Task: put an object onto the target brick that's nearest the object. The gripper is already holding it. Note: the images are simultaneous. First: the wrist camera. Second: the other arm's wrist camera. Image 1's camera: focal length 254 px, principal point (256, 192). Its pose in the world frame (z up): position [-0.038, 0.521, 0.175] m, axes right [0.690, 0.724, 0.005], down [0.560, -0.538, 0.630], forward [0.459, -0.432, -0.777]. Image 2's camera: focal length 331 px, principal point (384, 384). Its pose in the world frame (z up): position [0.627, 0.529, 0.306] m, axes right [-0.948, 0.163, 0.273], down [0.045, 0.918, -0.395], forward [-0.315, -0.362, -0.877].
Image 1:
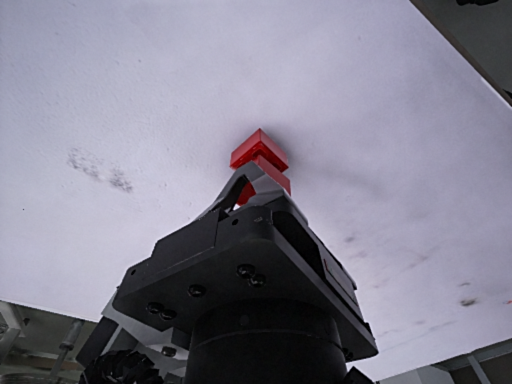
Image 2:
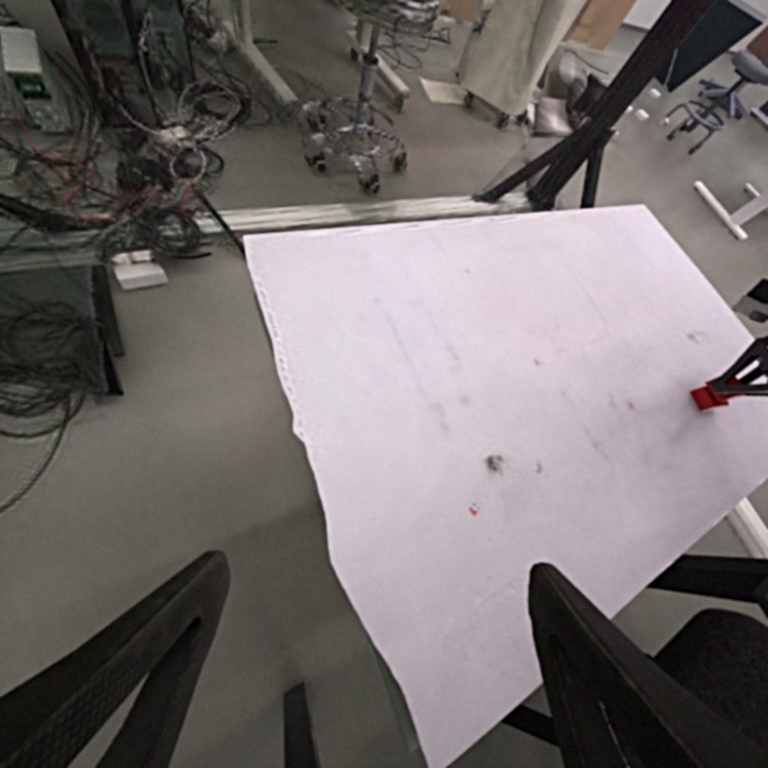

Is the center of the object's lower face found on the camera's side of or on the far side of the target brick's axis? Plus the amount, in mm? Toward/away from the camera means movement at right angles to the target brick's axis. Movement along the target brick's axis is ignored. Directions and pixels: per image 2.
Camera's side, 4.7 mm

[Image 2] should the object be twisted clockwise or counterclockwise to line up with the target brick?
clockwise

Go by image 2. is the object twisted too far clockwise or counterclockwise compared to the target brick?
counterclockwise

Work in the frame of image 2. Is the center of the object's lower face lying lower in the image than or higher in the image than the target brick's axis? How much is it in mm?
Higher, 4.8 mm

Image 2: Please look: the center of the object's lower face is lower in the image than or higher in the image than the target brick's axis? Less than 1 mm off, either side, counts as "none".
Higher
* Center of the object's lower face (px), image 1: (260, 179)
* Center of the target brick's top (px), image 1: (259, 168)
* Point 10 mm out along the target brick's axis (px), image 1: (259, 176)
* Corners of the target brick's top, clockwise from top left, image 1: (231, 168), (260, 143), (287, 169), (258, 190)
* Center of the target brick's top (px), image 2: (718, 395)
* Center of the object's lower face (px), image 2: (718, 391)
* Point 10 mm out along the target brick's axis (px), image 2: (726, 392)
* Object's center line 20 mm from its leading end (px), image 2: (734, 384)
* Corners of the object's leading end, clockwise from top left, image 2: (704, 382), (717, 380), (731, 400), (718, 402)
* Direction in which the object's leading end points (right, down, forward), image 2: [-0.27, 0.47, 0.84]
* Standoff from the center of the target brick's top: 4.6 mm
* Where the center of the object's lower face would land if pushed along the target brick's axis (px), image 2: (714, 392)
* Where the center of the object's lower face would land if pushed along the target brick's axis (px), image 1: (260, 176)

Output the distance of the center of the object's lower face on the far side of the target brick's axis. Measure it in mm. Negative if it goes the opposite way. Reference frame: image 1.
6.7

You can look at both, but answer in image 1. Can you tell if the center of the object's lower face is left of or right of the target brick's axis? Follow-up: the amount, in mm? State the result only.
Right, 0.4 mm

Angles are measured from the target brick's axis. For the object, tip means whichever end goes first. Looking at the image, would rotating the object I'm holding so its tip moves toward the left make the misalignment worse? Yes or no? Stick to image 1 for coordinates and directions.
No

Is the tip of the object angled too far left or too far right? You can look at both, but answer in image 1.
Too far right
